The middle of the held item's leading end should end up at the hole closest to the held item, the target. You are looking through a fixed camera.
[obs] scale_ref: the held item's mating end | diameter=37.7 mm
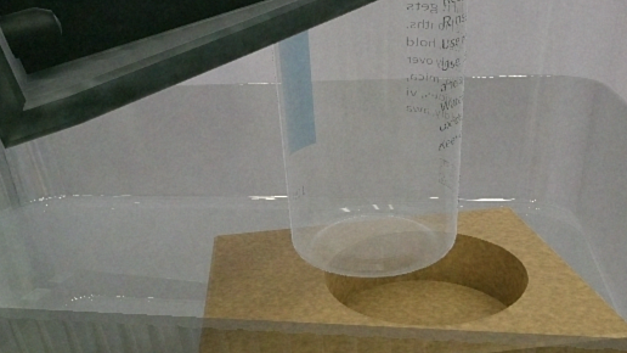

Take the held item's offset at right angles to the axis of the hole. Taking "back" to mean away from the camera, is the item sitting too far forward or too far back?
too far back

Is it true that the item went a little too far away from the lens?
Yes

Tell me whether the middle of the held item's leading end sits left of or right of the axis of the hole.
left

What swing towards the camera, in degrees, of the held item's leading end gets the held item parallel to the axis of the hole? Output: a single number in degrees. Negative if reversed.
1

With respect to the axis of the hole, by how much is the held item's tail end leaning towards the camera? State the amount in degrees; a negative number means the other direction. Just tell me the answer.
1

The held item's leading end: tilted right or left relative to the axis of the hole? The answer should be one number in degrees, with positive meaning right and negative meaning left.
0

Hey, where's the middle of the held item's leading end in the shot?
(373, 242)

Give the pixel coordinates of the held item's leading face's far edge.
(375, 211)

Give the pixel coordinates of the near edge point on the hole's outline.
(428, 326)

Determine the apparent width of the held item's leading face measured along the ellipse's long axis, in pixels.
158 px

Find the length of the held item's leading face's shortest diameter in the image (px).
70 px

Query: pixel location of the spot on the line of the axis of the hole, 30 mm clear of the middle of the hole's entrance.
(426, 133)

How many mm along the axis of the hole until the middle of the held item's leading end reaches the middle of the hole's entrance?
1.9 mm

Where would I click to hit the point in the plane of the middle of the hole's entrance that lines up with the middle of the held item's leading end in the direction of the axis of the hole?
(373, 249)

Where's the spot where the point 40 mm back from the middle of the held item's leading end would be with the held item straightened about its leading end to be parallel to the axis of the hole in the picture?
(368, 61)
